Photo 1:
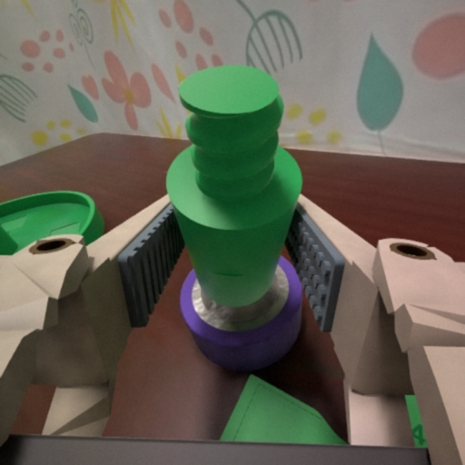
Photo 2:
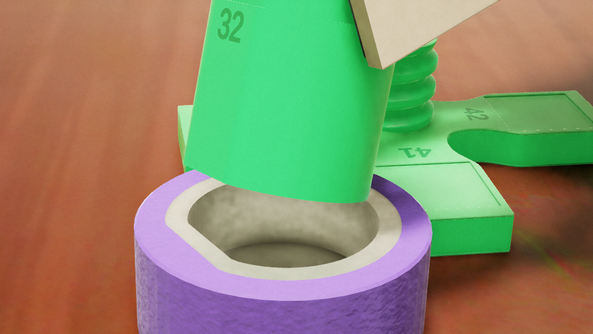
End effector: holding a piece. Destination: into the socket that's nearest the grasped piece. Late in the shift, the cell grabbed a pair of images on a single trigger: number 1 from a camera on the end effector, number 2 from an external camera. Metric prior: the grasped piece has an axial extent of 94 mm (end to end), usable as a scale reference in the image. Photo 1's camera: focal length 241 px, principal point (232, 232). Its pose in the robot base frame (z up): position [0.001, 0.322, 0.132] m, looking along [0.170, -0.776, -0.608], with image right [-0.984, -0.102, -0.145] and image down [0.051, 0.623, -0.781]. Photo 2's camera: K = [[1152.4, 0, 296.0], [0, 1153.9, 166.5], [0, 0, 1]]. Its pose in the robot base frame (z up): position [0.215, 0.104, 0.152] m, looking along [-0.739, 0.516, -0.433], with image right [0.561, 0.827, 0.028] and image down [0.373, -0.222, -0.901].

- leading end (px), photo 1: (235, 268)
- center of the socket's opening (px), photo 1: (239, 285)
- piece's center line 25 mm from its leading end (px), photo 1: (234, 244)
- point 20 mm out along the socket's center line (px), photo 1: (234, 260)
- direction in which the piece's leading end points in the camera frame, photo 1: [0.02, 0.56, 0.83]
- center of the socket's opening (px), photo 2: (283, 218)
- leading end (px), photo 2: (275, 179)
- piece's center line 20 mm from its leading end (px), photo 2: (292, 91)
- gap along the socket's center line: 11.3 mm
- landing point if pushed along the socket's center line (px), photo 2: (274, 223)
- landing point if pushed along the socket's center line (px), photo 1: (237, 281)
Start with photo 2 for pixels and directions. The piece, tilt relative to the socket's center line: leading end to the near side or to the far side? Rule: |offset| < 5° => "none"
near side
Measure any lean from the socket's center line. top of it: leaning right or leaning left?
right
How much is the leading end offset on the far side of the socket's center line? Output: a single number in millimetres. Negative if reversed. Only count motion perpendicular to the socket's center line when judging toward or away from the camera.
-2.6
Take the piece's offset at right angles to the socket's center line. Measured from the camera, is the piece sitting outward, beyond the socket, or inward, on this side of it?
Inward
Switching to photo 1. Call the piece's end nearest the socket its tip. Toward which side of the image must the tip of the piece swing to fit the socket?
Right
